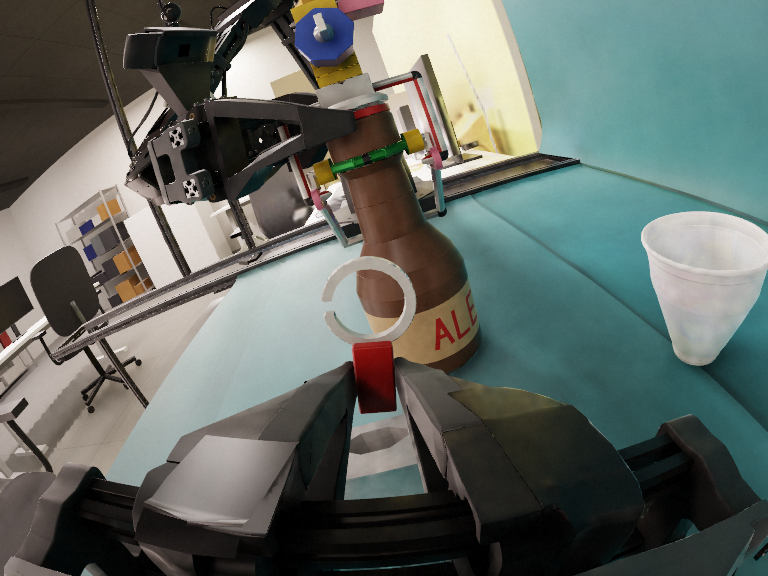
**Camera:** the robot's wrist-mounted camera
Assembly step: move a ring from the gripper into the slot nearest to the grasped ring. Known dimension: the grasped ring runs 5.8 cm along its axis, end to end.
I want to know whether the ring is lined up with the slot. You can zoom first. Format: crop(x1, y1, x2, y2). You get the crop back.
crop(210, 160, 540, 490)
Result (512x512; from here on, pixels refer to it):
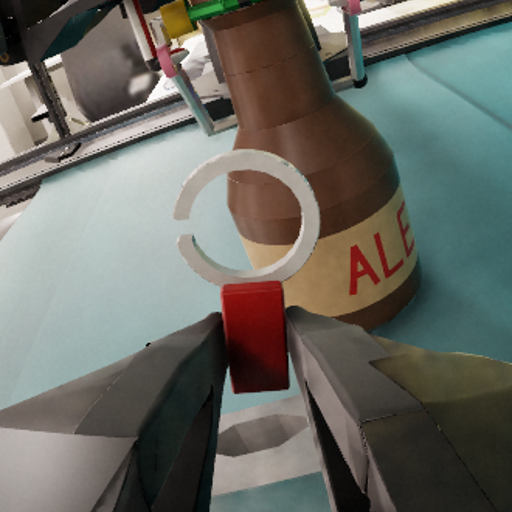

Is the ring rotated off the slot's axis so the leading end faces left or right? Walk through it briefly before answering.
Leading end at x=260, y=381
50 mm back along its center line: x=243, y=187
If it were straight, that would be at x=181, y=208
The difference has a component of 66.4 px right
At about 4.8 px/mm, that's 66.4 / 4.8 = 13.8 mm
Its back end leans asin(13.8 / 50) = 16° that way, so its leading end points left
So: left

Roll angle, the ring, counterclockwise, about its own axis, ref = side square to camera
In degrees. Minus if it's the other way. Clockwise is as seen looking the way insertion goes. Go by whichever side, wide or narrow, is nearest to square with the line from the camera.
-1

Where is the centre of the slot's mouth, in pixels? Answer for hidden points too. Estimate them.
x=255, y=435

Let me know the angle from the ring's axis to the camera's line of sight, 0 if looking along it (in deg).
54

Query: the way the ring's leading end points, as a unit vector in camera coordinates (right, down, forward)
[0.07, 0.95, 0.31]

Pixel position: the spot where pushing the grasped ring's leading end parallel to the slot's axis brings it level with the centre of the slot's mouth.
x=283, y=428
